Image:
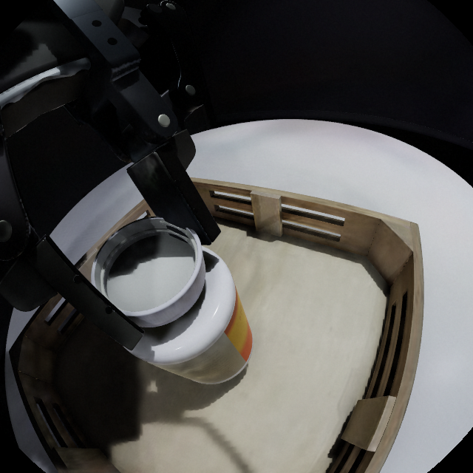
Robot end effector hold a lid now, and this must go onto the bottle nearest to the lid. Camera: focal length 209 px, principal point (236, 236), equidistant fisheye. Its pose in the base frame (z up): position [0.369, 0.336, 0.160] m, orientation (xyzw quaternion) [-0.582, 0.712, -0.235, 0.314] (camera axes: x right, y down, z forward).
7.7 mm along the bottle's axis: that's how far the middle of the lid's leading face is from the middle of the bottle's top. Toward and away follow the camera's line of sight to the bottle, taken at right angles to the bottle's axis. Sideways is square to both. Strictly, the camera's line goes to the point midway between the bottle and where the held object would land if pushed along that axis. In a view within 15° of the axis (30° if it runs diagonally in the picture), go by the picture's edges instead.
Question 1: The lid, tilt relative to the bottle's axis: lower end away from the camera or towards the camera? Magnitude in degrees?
9° away
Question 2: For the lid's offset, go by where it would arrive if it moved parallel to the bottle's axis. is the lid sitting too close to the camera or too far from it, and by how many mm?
too far from the camera, 1.0 mm
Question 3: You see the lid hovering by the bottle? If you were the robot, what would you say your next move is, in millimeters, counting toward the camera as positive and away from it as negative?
+1.0 mm
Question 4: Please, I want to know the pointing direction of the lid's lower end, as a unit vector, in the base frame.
[0.08, 0.15, -0.99]
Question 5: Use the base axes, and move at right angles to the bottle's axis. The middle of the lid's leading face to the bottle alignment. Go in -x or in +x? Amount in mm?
1.2 mm -x
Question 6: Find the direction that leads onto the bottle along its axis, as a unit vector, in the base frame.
[0.00, 0.00, -1.00]
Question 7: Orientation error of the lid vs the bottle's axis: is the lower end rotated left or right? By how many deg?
4° left
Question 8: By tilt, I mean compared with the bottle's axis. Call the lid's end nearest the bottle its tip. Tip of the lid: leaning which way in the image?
Left
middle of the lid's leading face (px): (153, 276)
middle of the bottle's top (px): (161, 290)
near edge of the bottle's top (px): (202, 335)
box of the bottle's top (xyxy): [109, 242, 227, 354]
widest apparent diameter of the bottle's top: 128 px
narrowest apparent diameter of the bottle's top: 101 px
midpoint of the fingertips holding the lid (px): (165, 283)
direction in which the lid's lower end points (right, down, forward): [0.02, 0.67, 0.74]
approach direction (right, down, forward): [0.17, 0.70, 0.69]
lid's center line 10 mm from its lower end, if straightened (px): (139, 259)
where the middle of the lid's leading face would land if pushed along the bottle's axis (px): (162, 287)
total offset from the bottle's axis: 1.2 mm
